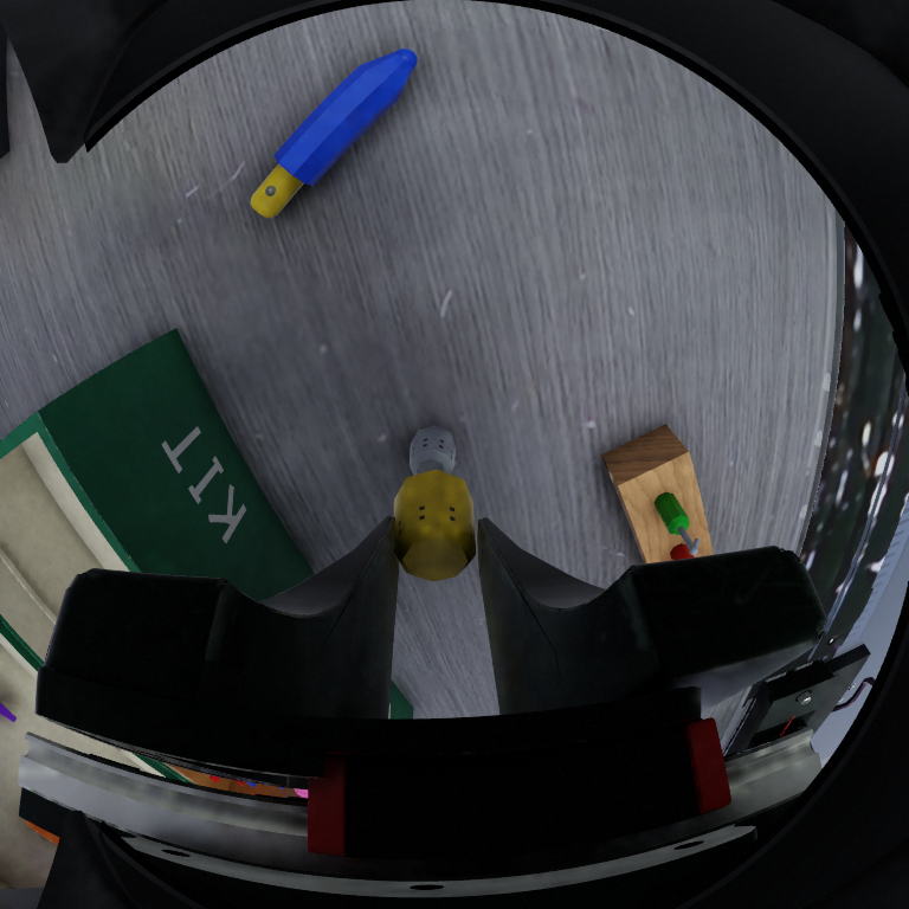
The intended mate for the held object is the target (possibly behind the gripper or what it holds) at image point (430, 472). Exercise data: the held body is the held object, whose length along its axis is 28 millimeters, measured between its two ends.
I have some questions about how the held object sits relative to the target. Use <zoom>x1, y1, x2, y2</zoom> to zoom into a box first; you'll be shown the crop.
<zoom>380, 440, 530, 590</zoom>
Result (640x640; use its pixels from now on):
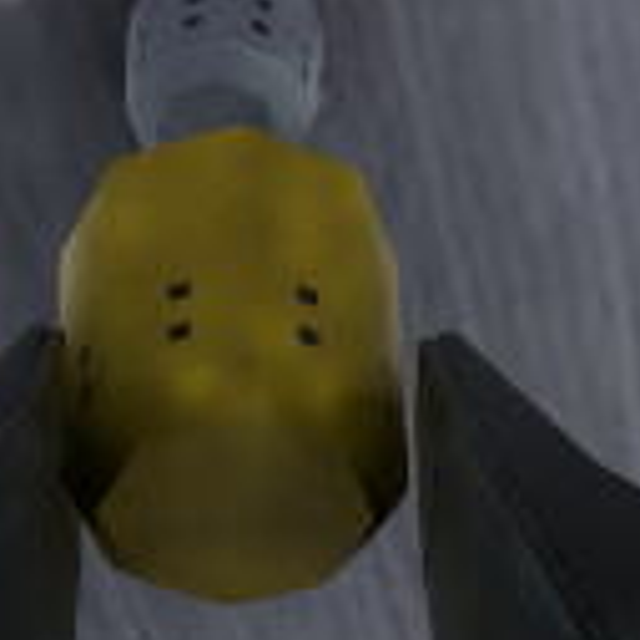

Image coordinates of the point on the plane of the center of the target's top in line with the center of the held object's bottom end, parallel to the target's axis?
x=238, y=138

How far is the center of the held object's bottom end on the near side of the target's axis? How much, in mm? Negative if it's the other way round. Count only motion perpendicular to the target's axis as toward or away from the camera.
0

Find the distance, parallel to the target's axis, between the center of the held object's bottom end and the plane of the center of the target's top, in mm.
18 mm

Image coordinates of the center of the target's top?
x=217, y=136

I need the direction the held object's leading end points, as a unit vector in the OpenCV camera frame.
[-0.05, -0.56, 0.83]

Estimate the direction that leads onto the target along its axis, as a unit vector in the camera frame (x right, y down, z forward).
[0.01, -0.49, 0.87]

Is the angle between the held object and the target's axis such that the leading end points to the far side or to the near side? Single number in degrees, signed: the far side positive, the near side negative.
-5

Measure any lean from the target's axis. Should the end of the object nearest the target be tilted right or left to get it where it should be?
right

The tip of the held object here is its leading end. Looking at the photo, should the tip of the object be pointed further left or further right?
It should be pointed further right.

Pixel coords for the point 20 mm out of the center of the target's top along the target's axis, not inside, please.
x=205, y=268

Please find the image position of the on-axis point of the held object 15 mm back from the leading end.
x=232, y=388

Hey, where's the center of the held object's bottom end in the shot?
x=229, y=258
